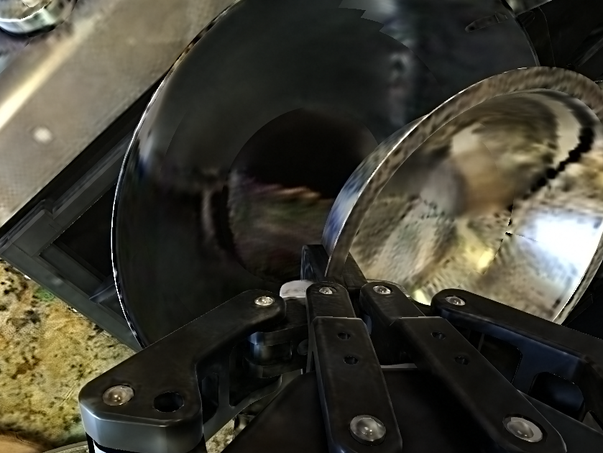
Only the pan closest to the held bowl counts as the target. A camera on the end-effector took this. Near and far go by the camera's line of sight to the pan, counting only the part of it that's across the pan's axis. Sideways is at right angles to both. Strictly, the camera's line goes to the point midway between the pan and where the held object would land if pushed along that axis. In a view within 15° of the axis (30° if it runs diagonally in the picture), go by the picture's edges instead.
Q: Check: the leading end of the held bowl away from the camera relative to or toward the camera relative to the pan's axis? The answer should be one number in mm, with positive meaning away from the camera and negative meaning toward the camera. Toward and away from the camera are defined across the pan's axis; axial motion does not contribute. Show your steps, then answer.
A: Leading end at (399, 226), pan at (354, 238)
Gap along the axis ≈ 38.6 mm
Pushed straight in, it lands at (354, 200)
Its miss has a component of 20.9 px toward the camera
Scale that way ≈ 1.4 px/mm
Offset = 20.9 / 1.4 = 14.9 mm
Answer: -14.9
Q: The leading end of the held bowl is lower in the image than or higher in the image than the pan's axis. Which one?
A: Higher
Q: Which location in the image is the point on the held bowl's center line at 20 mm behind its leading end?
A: (429, 241)
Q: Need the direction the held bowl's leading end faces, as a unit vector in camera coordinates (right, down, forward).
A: [-0.35, -0.43, 0.83]
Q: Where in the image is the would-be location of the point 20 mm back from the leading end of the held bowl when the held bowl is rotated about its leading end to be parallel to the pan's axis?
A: (429, 242)
